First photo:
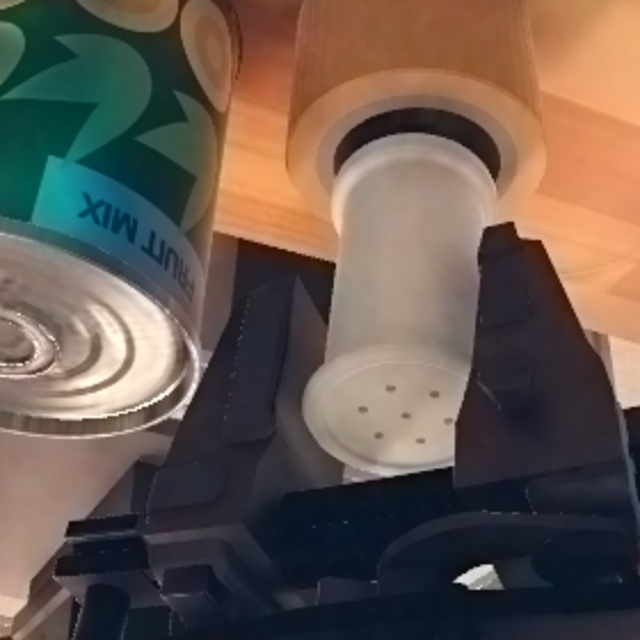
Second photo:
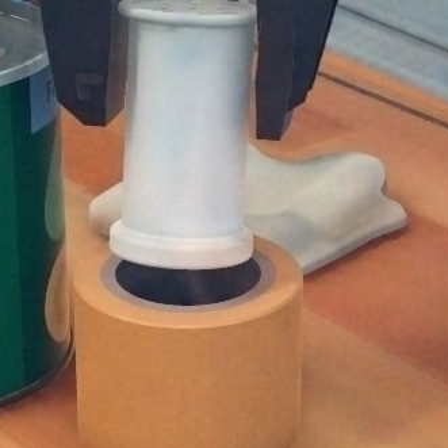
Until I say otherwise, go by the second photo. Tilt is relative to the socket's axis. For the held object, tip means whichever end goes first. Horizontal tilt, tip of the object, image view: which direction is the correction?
Right
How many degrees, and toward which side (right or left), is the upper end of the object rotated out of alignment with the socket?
3.2° to the right
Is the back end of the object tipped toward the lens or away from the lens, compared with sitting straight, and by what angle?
Away from the lens, 11.5°
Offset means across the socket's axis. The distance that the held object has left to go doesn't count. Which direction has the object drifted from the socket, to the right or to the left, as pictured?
It has drifted to the left.
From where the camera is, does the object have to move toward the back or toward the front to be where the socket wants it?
back
